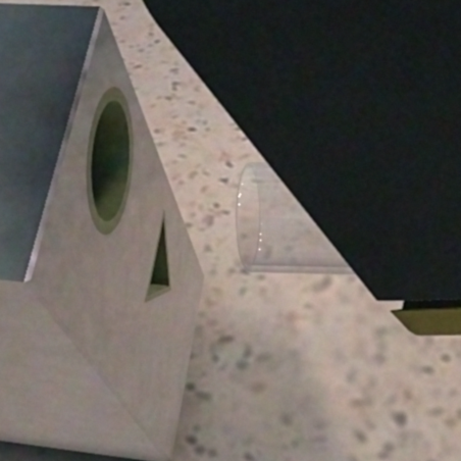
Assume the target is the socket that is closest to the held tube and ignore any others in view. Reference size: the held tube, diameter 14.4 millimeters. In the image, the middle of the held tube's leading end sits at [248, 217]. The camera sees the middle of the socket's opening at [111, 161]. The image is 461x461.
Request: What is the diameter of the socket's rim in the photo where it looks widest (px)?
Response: 121 px
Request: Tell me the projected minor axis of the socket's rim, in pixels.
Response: 38 px
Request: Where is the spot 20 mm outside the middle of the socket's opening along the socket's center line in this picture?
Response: [248, 170]
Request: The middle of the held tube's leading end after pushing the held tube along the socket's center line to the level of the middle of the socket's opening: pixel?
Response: [92, 204]
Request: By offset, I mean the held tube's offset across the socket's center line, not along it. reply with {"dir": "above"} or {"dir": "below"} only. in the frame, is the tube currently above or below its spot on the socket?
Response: {"dir": "below"}
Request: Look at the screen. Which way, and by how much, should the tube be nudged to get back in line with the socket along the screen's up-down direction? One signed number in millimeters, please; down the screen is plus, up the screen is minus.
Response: -6.3 mm
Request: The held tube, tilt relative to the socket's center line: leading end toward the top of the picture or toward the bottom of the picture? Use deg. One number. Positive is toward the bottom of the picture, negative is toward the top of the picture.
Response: 4
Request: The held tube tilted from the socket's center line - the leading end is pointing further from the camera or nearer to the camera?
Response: further
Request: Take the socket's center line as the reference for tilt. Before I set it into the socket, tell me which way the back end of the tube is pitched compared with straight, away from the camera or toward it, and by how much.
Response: Toward the camera by 4°
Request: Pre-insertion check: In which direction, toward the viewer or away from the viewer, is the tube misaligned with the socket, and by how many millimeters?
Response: Toward the viewer, 7.0 mm
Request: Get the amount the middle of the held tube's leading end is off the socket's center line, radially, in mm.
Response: 9.4 mm
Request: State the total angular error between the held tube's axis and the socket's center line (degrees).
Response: 5 deg
